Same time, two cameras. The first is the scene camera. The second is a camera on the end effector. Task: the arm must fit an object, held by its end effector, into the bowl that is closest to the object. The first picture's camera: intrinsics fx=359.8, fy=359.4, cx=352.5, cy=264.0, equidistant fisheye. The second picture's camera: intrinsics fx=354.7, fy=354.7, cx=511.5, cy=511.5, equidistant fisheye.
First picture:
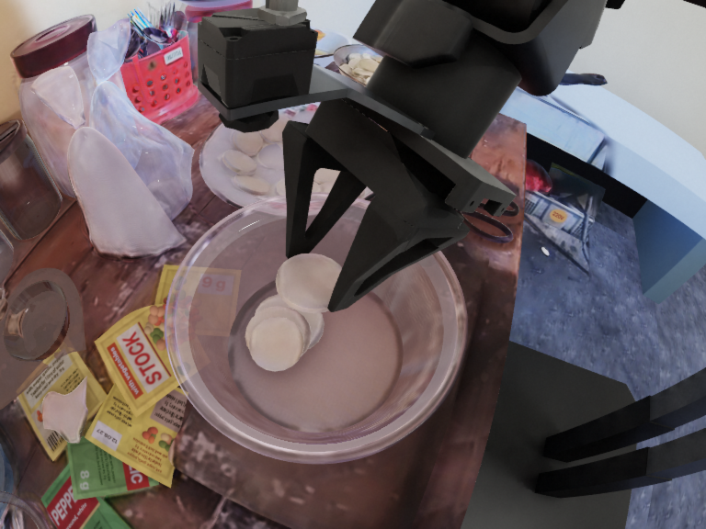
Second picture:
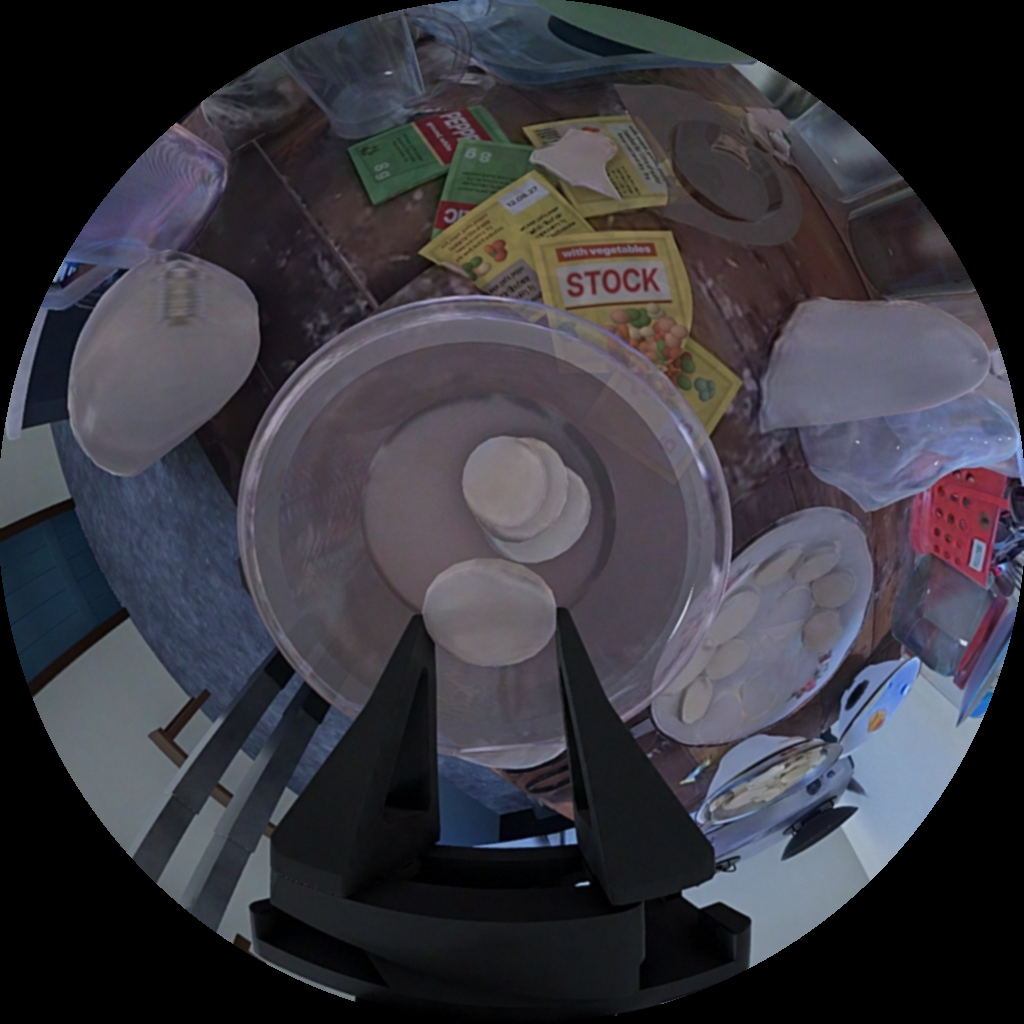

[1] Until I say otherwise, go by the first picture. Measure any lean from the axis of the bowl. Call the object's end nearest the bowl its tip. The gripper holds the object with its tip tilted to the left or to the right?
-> The tip is tilted to the left.

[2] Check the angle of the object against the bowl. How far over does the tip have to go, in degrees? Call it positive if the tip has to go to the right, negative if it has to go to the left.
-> +8°

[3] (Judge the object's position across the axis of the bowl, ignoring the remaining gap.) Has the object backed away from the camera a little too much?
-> Yes

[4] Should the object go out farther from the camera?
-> No

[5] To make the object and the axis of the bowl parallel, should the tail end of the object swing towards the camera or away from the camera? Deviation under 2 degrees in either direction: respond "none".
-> towards

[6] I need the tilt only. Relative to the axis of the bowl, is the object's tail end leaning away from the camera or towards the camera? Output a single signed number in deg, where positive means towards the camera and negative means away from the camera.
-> -6
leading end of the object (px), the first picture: (311, 284)
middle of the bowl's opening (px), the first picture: (316, 300)
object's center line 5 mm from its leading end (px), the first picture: (312, 279)
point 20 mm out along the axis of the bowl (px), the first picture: (317, 281)
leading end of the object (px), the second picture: (490, 612)
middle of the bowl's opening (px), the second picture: (467, 599)
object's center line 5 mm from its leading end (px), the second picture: (489, 624)
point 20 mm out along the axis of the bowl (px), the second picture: (458, 638)
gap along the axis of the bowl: 5 mm
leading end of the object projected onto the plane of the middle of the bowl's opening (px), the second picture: (491, 603)
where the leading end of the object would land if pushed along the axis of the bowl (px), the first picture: (311, 289)
